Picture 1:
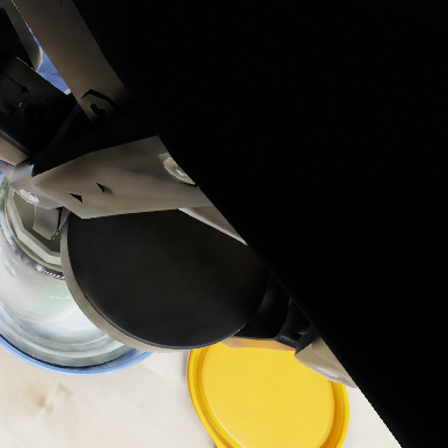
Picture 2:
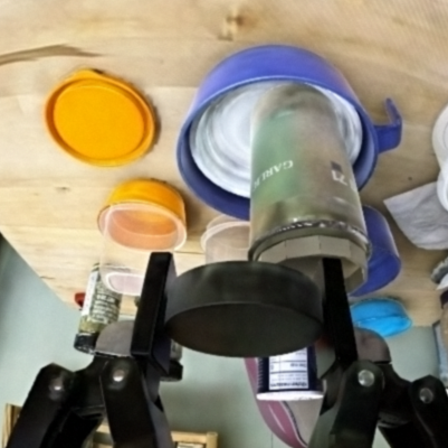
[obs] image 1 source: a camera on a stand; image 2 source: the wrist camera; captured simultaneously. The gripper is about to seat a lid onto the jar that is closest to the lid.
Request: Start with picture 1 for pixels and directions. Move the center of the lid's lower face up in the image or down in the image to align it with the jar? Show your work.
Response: Leading end at (153, 255), jar at (78, 194)
Gap along the axis ≈ 12.4 mm
Pushed straight on, it lands at (138, 267)
Its miss has a component of 72.4 px down in the image
Scale that way ≈ 3.15 px/mm
Offset = 72.4 / 3.15 = 23.0 mm
Answer: Up
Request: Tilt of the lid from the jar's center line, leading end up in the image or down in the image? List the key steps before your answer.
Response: Leading end at (153, 255)
10 mm back along its center line: (165, 245)
If it were straight, that would be at (166, 243)
The difference has a component of 2.3 px down in the image
At about 3.89 px/mm, that's 2.3 / 3.89 = 0.6 mm
Its tail end leans asin(0.6 / 10) = 3° that way, so its leading end points up in the image
Answer: Up
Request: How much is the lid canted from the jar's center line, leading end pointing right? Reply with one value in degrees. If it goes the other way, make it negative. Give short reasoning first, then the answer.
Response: Leading end at (153, 255)
10 mm back along its center line: (165, 245)
If it were straight, that would be at (166, 243)
The difference has a component of 1.4 px left
At about 3.96 px/mm, that's 1.4 / 3.96 = 0.4 mm
Its tail end leans asin(0.4 / 10) = 2° that way, so its leading end points right
Answer: +2
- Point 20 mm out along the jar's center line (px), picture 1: (92, 164)
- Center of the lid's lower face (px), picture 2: (244, 301)
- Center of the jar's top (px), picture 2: (312, 282)
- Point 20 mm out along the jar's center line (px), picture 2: (315, 333)
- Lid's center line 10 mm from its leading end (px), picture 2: (243, 330)
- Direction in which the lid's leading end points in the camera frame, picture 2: [0.02, -0.84, 0.54]
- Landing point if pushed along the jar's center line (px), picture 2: (245, 267)
